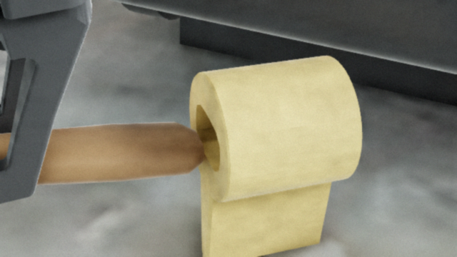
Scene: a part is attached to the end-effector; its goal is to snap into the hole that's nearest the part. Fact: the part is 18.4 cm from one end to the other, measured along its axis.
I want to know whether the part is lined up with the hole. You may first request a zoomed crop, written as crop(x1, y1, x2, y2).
crop(60, 37, 280, 257)
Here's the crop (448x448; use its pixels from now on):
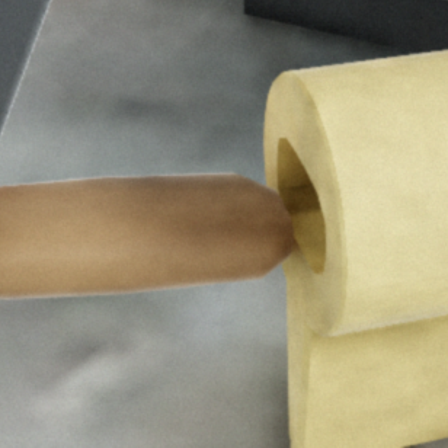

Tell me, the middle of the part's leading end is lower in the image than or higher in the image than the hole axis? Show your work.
Leading end at (280, 222), hole at (300, 205)
Gap along the axis ≈ 0.8 mm
Pushed straight in, it lands at (284, 221)
Its miss has a component of 13.8 px down in the image
Scale that way ≈ 6.03 px/mm
Offset = 13.8 / 6.03 = 2.3 mm
Final answer: lower

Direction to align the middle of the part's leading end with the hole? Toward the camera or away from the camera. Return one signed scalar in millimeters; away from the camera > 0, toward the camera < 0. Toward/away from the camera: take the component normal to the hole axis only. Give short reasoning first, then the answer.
Leading end at (280, 222), hole at (300, 205)
Gap along the axis ≈ 0.8 mm
Pushed straight in, it lands at (284, 221)
Its miss has a component of 18.1 px away from the camera
Scale that way ≈ 1.5 px/mm
Offset = 18.1 / 1.5 = 12.1 mm
Final answer: -12.1

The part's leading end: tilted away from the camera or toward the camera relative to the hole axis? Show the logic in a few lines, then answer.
Leading end at (280, 222)
30 mm back along its center line: (105, 234)
If it were straight, that would be at (104, 250)
The difference has a component of 2.0 px toward the camera
At about 0.78 px/mm, that's 2.0 / 0.78 = 2.6 mm
Its tail end leans asin(2.6 / 30) = 5° that way, so its leading end points away from the camera
Final answer: away
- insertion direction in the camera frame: [0.95, -0.15, 0.28]
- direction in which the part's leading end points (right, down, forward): [0.93, -0.06, 0.36]
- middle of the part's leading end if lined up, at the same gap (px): (295, 205)
